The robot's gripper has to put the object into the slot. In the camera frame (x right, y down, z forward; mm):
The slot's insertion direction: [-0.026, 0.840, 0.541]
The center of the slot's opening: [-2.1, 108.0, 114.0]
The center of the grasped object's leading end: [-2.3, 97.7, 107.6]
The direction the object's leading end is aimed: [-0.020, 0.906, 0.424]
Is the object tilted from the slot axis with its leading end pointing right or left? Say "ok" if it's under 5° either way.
ok

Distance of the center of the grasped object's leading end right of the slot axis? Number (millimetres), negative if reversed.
-0.6

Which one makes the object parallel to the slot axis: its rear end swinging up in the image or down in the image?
Down
